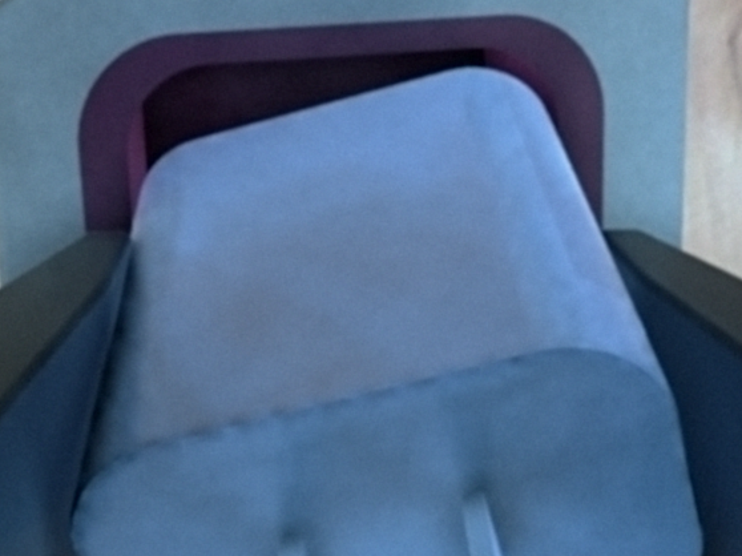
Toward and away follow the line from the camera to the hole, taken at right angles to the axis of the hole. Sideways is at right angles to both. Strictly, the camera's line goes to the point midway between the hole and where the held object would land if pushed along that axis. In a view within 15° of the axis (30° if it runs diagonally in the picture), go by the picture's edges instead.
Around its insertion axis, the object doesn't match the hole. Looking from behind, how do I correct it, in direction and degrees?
Clockwise by 15°
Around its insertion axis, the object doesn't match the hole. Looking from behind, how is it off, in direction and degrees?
Counter-clockwise by 15°
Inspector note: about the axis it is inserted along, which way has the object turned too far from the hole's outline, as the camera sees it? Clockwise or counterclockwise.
counterclockwise
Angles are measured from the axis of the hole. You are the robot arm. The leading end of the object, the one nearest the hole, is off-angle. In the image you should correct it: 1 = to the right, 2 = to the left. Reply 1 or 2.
2
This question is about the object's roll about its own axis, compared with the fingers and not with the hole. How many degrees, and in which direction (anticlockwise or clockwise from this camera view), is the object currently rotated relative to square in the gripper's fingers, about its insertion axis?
17°, anticlockwise
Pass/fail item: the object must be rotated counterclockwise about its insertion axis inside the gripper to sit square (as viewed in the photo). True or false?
False
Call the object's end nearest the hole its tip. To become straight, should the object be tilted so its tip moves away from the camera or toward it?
It should be tilted so its tip moves away from the camera.
